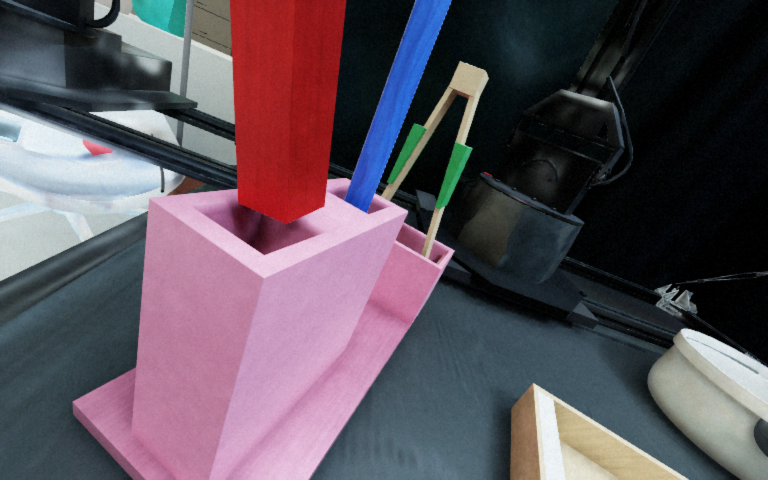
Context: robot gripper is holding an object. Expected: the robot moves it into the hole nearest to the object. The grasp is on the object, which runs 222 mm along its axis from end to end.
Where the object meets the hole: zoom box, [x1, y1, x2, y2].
[90, 0, 410, 320]
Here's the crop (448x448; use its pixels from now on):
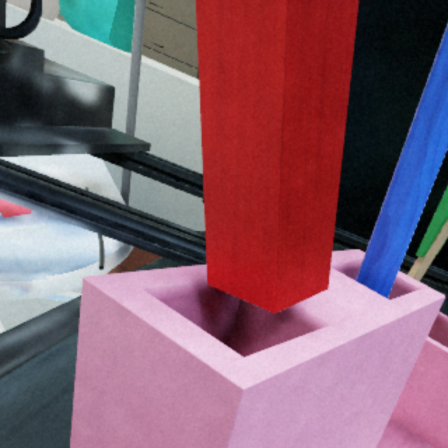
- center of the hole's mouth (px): (244, 308)
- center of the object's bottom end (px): (270, 287)
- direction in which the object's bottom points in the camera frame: [-0.19, 0.86, 0.47]
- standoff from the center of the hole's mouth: 4.6 mm
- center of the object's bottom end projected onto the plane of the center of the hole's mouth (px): (264, 309)
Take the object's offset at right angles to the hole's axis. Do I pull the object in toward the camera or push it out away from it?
Pull it in toward the camera, 1.4 mm.
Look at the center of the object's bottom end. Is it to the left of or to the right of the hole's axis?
right
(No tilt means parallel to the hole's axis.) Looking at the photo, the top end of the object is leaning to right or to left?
left
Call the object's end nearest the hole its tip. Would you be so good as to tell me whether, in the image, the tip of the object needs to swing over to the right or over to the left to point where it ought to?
It needs to swing 11° over to the left.
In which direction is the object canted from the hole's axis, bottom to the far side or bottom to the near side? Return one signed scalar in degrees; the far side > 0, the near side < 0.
1
